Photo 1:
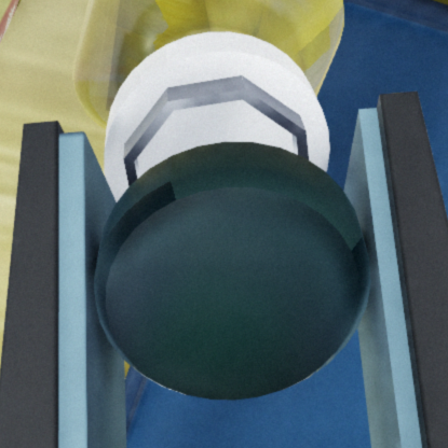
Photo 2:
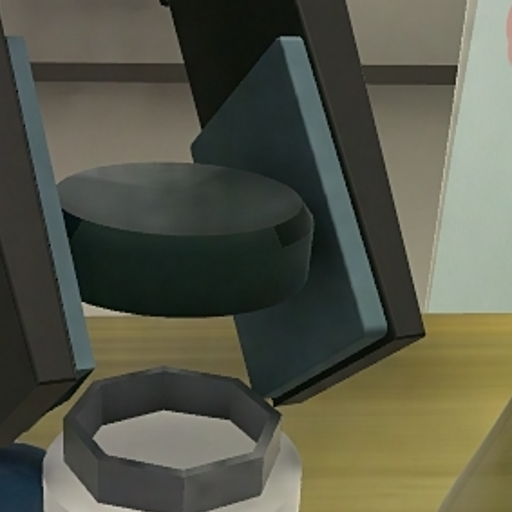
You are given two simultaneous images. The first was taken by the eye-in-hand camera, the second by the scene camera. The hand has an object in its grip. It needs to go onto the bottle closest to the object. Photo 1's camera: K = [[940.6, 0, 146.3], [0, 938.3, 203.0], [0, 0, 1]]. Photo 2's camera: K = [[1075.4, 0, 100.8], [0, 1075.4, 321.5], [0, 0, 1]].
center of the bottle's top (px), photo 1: [219, 179]
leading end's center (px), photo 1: [229, 260]
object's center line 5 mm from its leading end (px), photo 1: [230, 281]
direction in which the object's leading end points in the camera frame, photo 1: [0.07, -0.45, 0.89]
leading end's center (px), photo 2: [171, 268]
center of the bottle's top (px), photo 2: [172, 416]
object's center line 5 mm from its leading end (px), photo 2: [174, 228]
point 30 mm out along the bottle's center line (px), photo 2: [179, 182]
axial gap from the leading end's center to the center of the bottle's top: 19.0 mm
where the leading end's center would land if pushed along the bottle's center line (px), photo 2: [167, 409]
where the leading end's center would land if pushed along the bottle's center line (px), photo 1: [219, 191]
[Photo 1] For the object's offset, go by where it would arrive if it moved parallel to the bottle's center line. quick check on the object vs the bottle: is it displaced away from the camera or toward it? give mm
away from the camera, 1.9 mm
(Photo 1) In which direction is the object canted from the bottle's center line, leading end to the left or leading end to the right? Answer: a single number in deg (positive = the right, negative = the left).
3
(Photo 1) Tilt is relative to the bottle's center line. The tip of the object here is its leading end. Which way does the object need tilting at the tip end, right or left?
Left
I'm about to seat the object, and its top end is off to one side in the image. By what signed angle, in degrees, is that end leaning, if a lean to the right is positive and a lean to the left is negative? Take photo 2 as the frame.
3°
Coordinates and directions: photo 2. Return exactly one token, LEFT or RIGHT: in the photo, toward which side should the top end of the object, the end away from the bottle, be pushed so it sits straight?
LEFT
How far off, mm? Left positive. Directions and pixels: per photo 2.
0.7 mm
